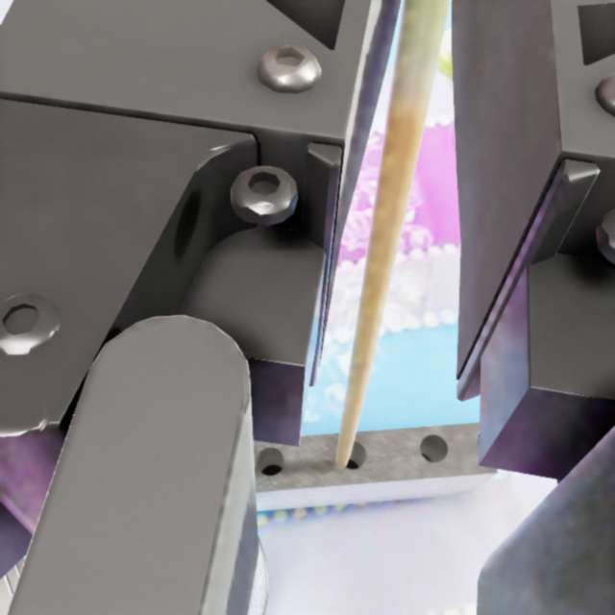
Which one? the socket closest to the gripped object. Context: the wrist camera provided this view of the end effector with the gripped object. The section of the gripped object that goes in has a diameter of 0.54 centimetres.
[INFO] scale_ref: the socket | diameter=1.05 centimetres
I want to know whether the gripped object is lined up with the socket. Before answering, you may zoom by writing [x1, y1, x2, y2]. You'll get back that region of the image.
[280, 420, 380, 520]
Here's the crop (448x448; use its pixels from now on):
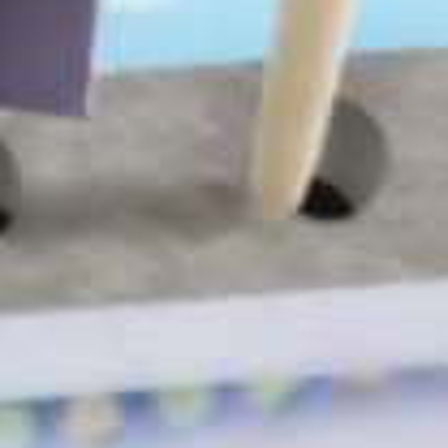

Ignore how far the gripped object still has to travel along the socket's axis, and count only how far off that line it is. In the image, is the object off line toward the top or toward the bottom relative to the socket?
Toward the bottom

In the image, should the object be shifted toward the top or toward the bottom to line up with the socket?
Toward the top

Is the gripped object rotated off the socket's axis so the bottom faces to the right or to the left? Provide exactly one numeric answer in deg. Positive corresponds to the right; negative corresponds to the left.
0

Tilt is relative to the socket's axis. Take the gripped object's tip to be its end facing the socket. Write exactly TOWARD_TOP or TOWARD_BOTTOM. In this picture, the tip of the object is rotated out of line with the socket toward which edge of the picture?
TOWARD_BOTTOM

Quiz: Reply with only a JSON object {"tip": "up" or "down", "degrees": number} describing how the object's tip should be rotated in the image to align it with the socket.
{"tip": "up", "degrees": 7}
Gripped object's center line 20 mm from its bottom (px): (291, 114)
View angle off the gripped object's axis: 19°
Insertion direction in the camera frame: [-0.01, 0.40, 0.92]

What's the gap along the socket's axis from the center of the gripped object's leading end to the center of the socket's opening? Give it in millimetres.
Can't tell exactly when looking along the axis: probably 0 to 21 mm. A side view would help.
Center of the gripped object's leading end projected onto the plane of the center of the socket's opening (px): (275, 201)
